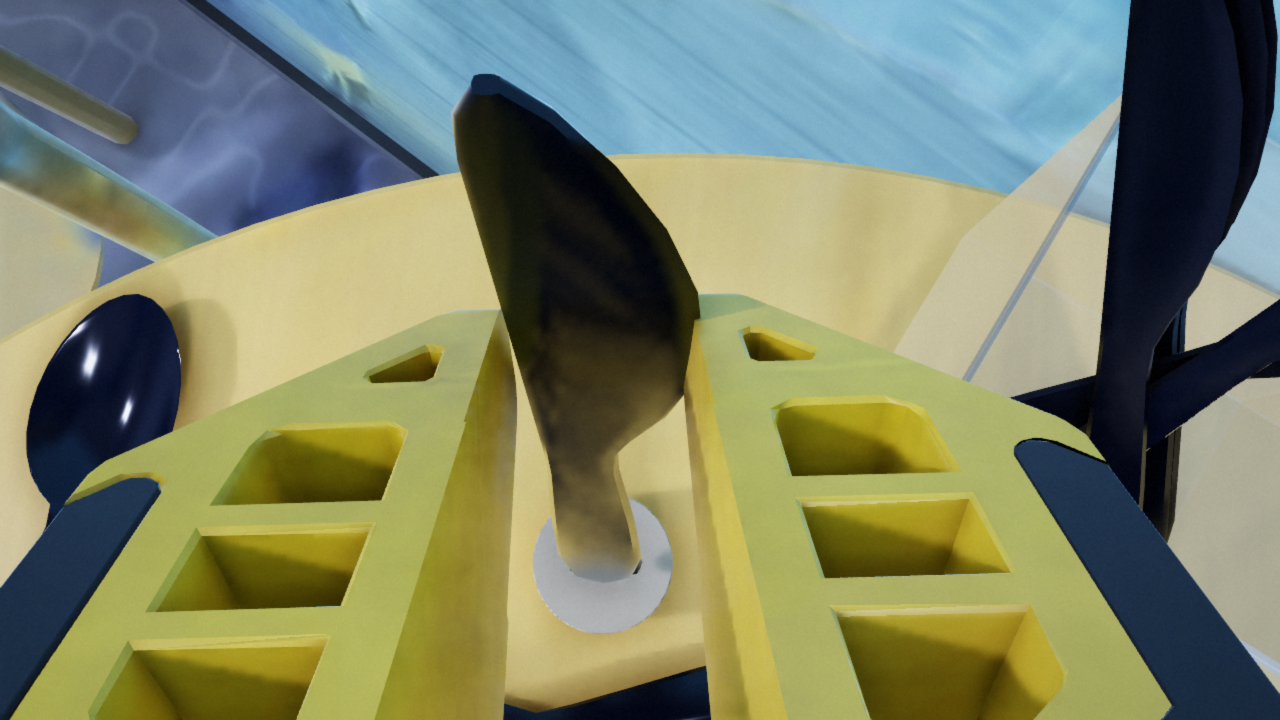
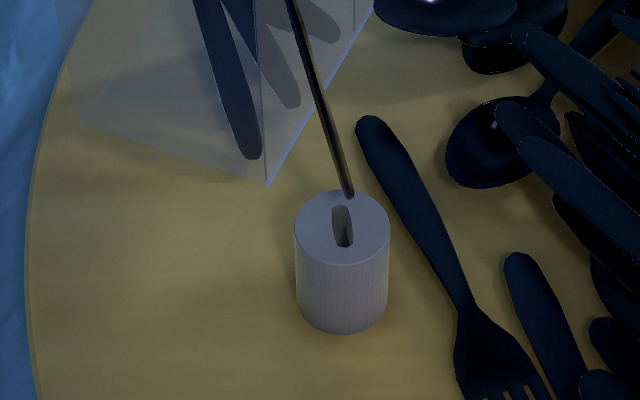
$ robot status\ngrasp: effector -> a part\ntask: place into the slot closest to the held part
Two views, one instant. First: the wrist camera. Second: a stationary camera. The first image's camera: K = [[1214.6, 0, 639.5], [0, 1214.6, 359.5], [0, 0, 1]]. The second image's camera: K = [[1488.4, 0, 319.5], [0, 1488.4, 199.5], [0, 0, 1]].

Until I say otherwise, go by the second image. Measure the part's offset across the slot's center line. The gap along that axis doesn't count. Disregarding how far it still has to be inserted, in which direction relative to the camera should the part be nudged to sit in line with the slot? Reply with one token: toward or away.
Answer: toward
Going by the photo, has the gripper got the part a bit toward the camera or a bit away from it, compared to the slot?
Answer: A bit away from the camera, 0.7 mm.
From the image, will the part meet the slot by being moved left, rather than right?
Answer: Yes
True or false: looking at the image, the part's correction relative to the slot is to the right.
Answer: False
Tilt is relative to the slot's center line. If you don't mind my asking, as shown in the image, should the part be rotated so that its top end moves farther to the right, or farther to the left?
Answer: Its top end should move 10.9° farther to the right.
